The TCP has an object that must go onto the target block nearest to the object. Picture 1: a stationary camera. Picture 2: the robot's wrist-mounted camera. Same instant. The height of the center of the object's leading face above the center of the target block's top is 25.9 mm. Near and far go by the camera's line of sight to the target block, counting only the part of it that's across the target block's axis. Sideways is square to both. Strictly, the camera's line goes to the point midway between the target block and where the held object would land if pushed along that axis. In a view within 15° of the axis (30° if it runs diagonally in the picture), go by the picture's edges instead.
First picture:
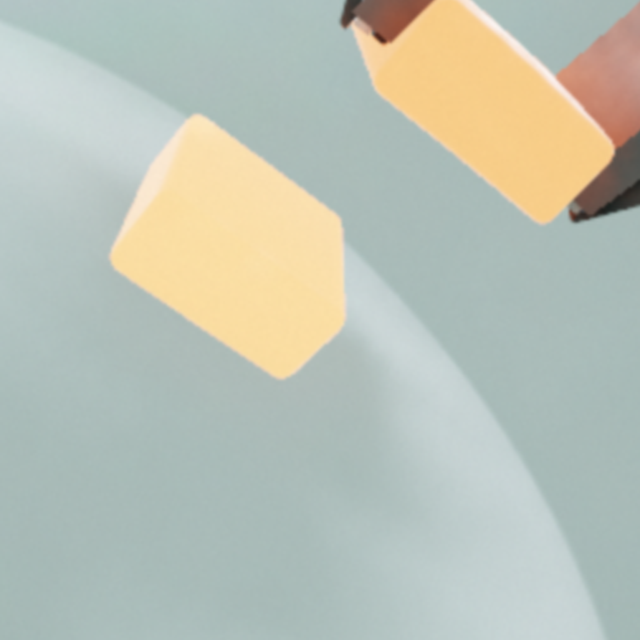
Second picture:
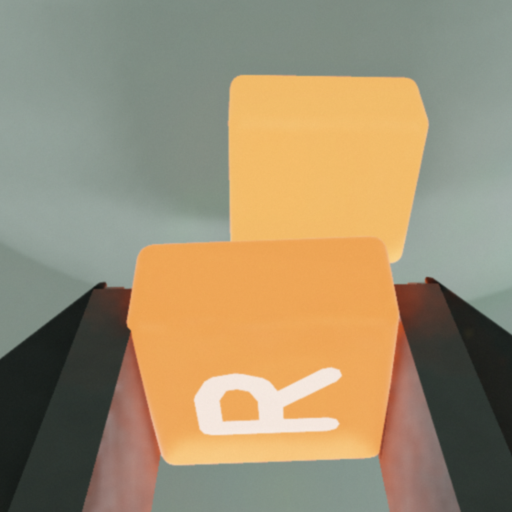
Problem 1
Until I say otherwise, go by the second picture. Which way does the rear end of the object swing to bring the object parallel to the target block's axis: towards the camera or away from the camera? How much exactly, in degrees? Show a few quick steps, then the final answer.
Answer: If it were straight, the object would be seen about 48° from end-on
It's seen about 49° from end-on
Its rear end leans 49 - 48 = 1° away from the camera, so its leading end points towards the camera
Answer: Towards, 1°
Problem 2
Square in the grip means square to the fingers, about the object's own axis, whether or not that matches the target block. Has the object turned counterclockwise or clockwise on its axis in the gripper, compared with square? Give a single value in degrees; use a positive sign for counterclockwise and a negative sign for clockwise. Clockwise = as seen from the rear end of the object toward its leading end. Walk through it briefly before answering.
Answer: Across its leading end, its midline runs from (155, 319) to (377, 311)
Square in the fingers, that would run from (155, 317) to (377, 313)
So it's rolled about 2° counterclockwise
Answer: 2
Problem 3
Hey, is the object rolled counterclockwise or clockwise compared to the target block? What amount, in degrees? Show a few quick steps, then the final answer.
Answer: Across its leading end, its midline runs from (155, 319) to (377, 311)
Matched to the target block, that would run from (155, 315) to (376, 315)
So it's rolled about 4° counterclockwise
Answer: Counterclockwise, 4°
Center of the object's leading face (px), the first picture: (439, 117)
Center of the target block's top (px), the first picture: (268, 206)
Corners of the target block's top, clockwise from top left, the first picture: (197, 106), (345, 217), (350, 323), (163, 190)
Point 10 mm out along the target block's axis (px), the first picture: (312, 157)
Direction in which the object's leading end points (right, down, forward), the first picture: [-0.59, 0.69, 0.43]
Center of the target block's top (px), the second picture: (323, 200)
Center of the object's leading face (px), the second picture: (266, 315)
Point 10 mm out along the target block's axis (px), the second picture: (327, 240)
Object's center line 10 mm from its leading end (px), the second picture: (267, 374)
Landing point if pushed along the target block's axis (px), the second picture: (264, 198)
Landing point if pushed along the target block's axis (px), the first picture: (319, 244)
